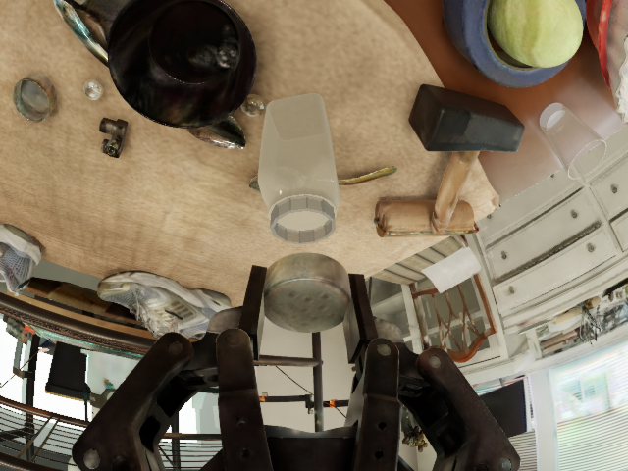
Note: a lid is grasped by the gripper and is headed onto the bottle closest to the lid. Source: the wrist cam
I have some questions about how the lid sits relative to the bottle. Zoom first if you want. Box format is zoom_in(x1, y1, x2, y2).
zoom_in(230, 150, 420, 340)
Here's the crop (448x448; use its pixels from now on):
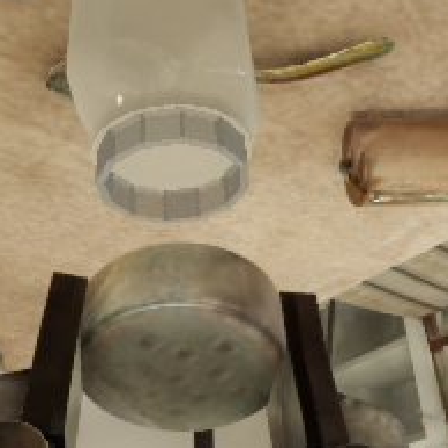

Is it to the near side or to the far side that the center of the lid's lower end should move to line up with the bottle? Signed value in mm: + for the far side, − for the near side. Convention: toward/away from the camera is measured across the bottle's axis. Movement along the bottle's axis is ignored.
+2

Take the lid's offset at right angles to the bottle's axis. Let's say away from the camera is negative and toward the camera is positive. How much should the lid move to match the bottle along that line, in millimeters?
-2 mm
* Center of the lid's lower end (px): (180, 315)

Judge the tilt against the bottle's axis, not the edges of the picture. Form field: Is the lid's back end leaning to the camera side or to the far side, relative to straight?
The back end leans 22° to the camera side.

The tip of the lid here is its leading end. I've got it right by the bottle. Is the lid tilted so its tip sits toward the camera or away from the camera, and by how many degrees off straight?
Tip away from the camera, 22°
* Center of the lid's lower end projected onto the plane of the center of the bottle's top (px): (172, 181)
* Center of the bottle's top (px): (173, 185)
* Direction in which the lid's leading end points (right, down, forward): [-0.02, -0.59, 0.80]
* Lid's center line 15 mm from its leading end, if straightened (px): (184, 386)
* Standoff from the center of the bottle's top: 32 mm

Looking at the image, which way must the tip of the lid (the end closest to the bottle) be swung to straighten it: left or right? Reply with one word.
left

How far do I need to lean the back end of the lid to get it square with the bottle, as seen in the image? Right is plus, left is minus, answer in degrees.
3°
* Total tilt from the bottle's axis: 22°
